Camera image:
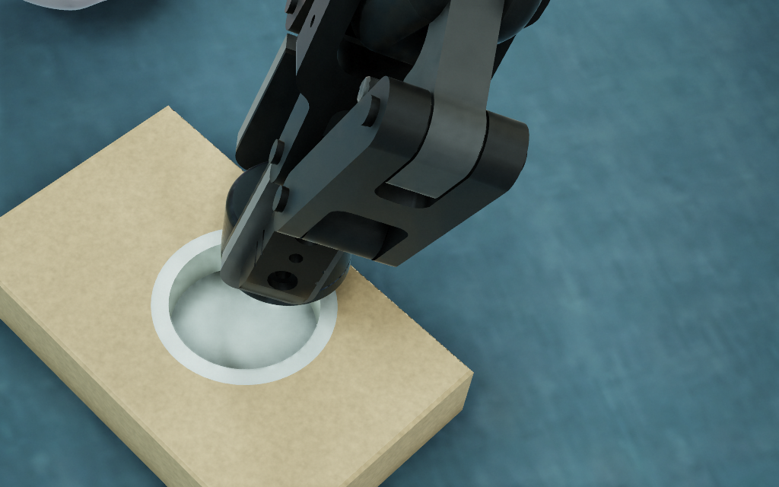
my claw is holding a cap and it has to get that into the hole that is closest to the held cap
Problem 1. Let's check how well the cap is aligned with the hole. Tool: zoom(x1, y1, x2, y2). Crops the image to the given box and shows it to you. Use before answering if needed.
zoom(120, 100, 460, 440)
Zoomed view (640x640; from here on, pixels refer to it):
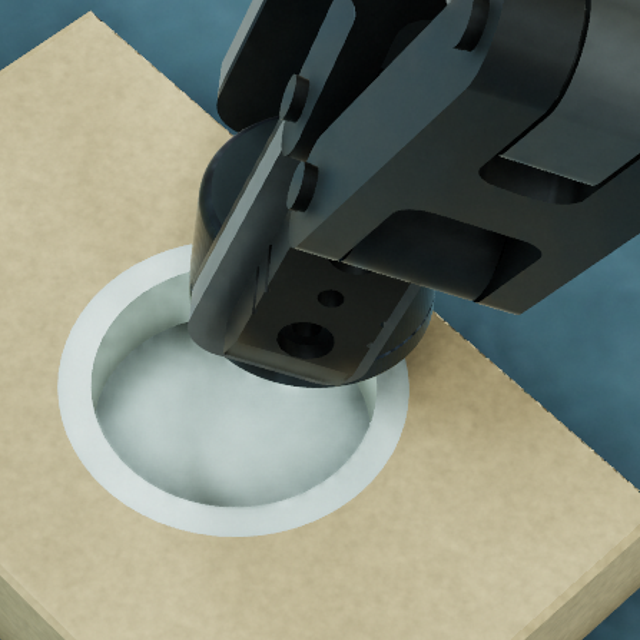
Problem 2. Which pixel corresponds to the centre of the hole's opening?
[234, 383]
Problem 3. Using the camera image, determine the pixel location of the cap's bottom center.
[311, 294]
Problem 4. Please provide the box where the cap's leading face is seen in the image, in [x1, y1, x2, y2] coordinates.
[189, 204, 433, 390]
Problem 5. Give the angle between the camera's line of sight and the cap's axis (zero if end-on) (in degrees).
40.3
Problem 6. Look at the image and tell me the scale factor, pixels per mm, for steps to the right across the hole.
8.1
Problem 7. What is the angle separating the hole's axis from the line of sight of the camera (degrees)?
32.2
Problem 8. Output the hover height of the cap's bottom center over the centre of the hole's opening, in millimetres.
2.9
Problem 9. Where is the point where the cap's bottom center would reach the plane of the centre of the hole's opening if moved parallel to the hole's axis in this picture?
[310, 307]
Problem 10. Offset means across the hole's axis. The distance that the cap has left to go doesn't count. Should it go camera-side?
Yes.
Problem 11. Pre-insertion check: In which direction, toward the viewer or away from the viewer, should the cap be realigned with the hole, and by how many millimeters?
Toward the viewer, 12.0 mm
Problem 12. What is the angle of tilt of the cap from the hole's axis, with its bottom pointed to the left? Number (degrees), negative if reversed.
0.2
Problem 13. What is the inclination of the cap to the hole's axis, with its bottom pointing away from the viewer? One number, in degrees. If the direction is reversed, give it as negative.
-6.2
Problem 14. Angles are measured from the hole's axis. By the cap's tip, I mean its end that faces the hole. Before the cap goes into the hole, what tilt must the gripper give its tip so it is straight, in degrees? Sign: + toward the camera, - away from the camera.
-6.2°
